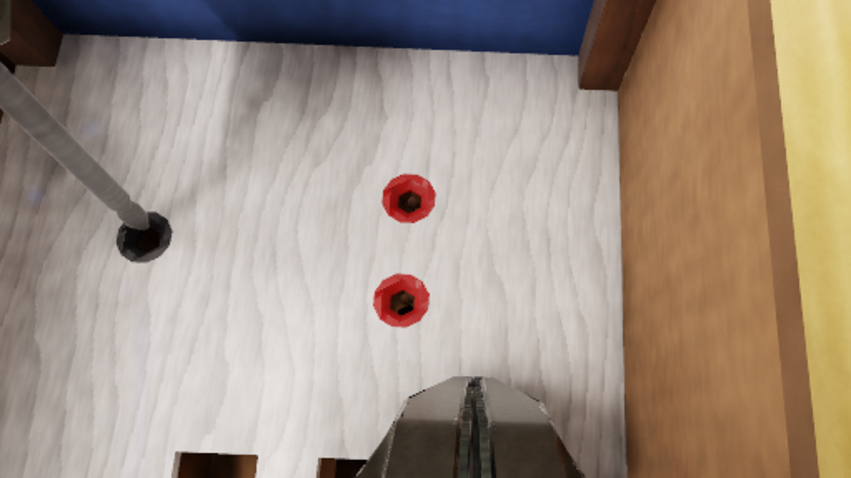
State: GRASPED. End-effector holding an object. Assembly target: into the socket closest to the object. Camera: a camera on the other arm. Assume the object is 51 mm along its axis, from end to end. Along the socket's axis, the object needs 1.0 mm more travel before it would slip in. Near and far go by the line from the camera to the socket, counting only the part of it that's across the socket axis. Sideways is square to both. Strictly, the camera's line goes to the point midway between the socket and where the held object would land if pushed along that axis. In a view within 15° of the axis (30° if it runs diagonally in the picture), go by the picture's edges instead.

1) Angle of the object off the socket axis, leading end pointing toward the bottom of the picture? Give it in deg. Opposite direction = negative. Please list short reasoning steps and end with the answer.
Leading end at [144, 226]
30 mm back along its center line: [12, 97]
If it were straight, that would be at [2, 126]
The difference has a component of 30.8 px toward the top of the picture
At about 8.04 px/mm, that's 30.8 / 8.04 = 3.8 mm
Its rear end leans asin(3.8 / 30) = 7° that way, so its leading end points toward the bottom of the picture
=> 7
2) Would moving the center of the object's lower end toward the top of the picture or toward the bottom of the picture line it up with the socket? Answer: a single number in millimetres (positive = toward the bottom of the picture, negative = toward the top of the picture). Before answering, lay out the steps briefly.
Leading end at [144, 226], socket at [144, 237]
Gap along the axis ≈ 1.0 mm
Pushed straight in, it lands at [148, 229]
Its miss has a component of 8.8 px toward the top of the picture
Scale that way ≈ 5.56 px/mm
Offset = 8.8 / 5.56 = 1.6 mm
=> 1.6
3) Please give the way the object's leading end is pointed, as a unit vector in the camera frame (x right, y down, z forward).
[-0.01, 0.36, 0.93]
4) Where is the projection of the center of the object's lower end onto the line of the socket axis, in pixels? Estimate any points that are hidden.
[140, 234]
